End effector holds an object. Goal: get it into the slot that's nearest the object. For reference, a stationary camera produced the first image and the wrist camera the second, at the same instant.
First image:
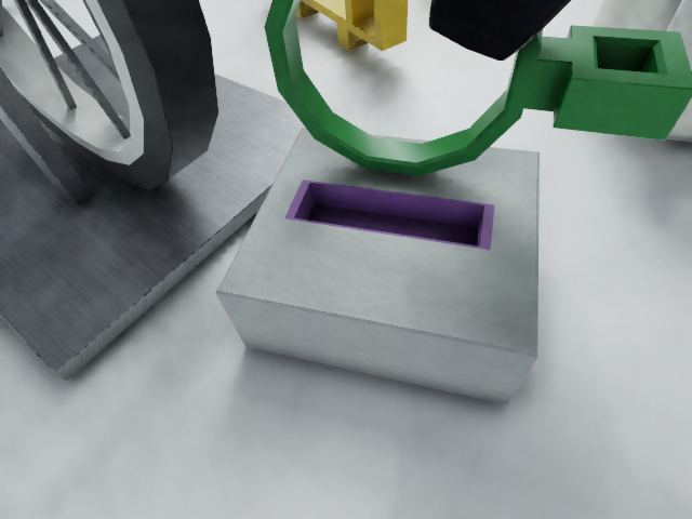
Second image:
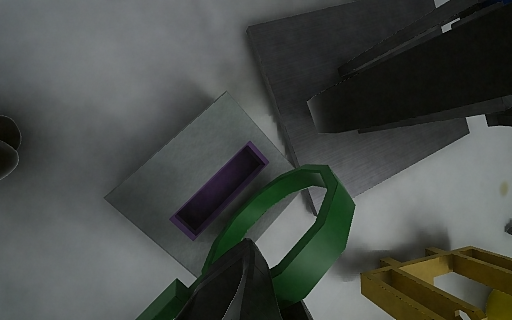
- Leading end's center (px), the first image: (394, 161)
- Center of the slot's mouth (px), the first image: (388, 211)
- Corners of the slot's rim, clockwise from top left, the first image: (309, 182), (484, 205), (480, 246), (293, 218)
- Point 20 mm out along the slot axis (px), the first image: (388, 164)
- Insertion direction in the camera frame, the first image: [0.07, 0.61, 0.79]
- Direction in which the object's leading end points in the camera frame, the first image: [0.07, 0.60, 0.80]
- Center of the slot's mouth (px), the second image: (222, 188)
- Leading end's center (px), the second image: (250, 211)
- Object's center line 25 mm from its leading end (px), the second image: (263, 221)
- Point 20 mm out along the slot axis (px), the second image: (229, 193)
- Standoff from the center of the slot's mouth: 3.3 mm
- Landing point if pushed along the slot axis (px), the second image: (248, 209)
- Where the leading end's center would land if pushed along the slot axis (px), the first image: (394, 168)
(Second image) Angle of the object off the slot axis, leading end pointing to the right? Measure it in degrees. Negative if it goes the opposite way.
+0.6
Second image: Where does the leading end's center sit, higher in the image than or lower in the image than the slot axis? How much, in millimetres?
13.8 mm lower
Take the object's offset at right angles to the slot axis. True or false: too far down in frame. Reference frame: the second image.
True
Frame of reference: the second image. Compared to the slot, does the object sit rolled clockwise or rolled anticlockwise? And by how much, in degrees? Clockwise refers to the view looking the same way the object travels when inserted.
1.6 deg clockwise
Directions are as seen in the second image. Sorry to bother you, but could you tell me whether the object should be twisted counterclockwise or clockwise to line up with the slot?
Counterclockwise
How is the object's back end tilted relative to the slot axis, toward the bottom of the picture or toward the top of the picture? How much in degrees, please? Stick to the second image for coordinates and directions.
0.2 deg up
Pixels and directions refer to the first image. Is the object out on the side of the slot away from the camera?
Yes
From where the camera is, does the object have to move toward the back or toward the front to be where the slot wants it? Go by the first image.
front
